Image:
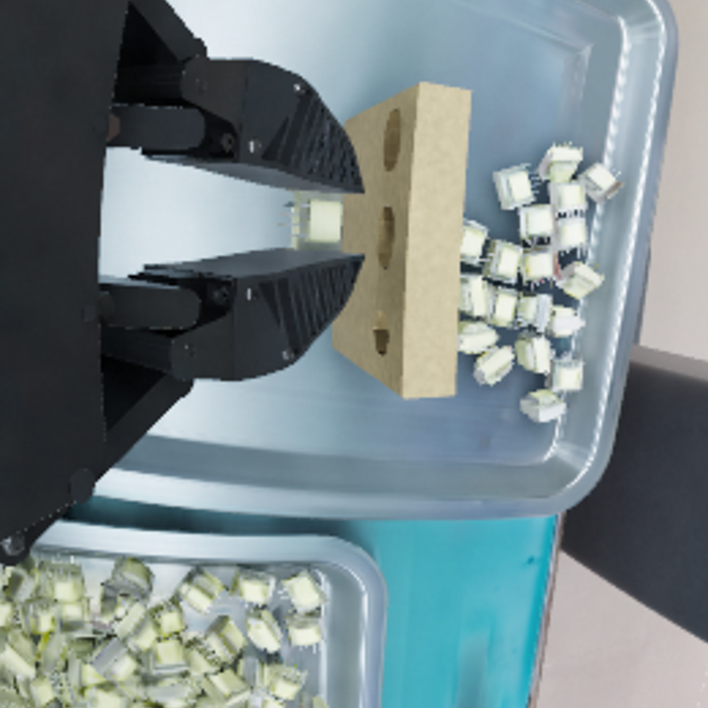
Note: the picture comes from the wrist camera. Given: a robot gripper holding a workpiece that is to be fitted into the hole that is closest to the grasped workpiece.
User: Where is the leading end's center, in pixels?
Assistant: (339, 222)
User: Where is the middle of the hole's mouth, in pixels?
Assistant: (385, 236)
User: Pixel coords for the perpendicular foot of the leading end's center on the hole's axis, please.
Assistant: (332, 233)
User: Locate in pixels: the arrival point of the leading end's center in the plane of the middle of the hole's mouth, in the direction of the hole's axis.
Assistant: (394, 226)
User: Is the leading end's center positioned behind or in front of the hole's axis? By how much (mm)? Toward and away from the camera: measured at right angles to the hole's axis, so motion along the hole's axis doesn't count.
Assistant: Can't tell exactly from this view: somewhere between 11 mm in front and 1 mm behind. A closer look or another angle would help.
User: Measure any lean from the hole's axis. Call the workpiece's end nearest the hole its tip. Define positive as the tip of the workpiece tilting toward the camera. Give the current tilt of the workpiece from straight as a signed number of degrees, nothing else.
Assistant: -8
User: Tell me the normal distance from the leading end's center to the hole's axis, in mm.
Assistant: 9 mm
